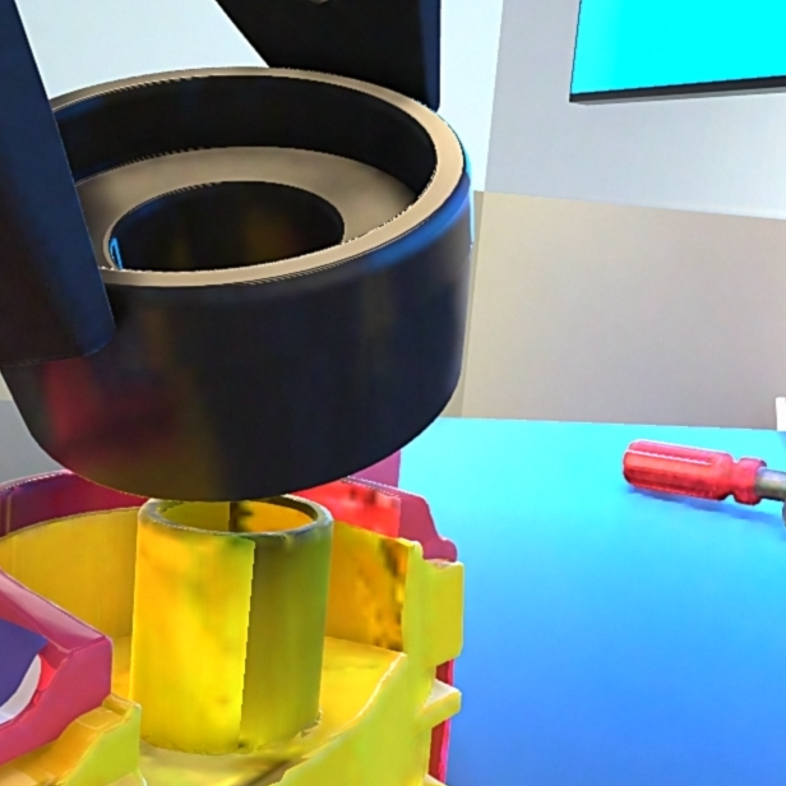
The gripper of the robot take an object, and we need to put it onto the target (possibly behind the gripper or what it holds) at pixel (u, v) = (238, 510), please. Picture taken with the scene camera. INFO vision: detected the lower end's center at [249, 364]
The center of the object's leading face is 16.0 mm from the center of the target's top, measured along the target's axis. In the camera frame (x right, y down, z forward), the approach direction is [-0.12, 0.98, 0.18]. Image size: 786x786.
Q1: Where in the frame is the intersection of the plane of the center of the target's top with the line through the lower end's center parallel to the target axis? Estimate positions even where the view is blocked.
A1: [240, 512]
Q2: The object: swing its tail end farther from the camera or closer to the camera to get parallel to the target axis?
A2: Farther
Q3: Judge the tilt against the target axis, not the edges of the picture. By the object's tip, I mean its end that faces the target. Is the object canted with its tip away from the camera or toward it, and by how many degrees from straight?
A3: Tip away from the camera, 26°
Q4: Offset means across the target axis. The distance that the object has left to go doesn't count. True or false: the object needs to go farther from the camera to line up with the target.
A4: True
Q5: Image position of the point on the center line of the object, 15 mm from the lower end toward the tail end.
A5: [228, 236]
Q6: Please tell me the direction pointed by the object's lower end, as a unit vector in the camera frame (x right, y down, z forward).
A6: [-0.05, 0.78, 0.62]
